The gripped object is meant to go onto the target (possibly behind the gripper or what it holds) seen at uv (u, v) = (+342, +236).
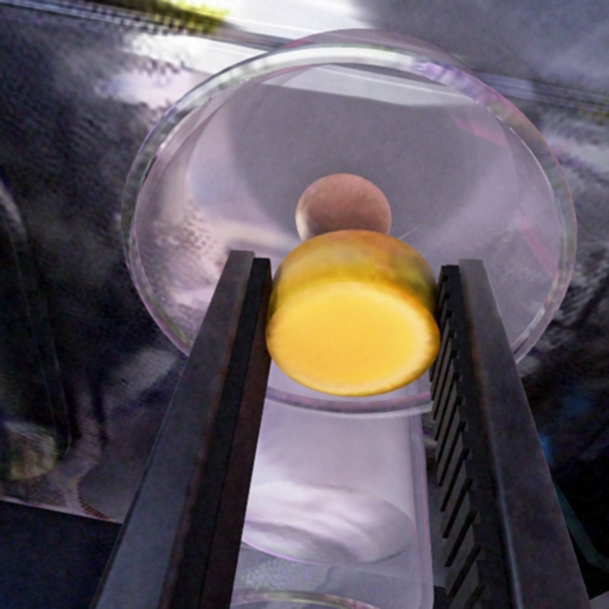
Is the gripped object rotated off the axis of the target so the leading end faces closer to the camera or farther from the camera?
Closer

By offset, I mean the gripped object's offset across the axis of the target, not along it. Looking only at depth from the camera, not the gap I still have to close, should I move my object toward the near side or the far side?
Toward the far side.

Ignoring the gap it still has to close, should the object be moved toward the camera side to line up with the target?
No

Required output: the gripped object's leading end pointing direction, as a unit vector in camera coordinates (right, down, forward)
[0.11, -0.69, 0.72]

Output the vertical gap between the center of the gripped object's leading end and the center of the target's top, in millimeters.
29 mm

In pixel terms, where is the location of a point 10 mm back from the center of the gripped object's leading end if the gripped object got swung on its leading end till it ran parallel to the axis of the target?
[350, 327]

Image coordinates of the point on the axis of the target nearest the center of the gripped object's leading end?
[333, 318]

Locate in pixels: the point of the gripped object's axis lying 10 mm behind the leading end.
[350, 328]

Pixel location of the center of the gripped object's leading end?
[353, 292]

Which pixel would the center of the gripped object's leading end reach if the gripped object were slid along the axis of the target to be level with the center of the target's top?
[359, 211]

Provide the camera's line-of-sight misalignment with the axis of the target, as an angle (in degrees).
35 degrees

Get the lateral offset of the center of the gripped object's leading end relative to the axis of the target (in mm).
8 mm
